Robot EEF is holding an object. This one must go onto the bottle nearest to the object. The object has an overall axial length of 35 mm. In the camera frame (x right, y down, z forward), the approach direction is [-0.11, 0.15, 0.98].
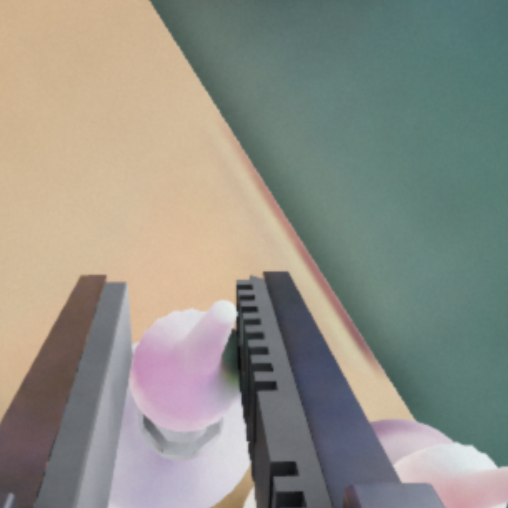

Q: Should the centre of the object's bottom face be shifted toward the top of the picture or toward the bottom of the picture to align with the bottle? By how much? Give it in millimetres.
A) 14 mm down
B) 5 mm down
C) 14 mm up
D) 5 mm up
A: B

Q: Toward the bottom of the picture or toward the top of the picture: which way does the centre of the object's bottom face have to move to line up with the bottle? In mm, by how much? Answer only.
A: 5 mm down

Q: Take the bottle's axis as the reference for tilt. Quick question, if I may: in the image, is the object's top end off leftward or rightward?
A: It is off 1.5° rightward.

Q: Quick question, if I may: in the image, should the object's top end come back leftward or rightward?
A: It should come back 1.5° leftward.

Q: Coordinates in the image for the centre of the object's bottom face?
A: (182, 378)

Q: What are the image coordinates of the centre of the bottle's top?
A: (182, 412)

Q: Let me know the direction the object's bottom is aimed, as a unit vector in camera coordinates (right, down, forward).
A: [-0.14, 0.16, 0.98]

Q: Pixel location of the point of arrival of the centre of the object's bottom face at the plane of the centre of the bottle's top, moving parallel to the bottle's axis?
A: (181, 381)

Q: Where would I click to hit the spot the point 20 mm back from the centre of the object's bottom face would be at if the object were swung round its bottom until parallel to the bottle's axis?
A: (196, 347)
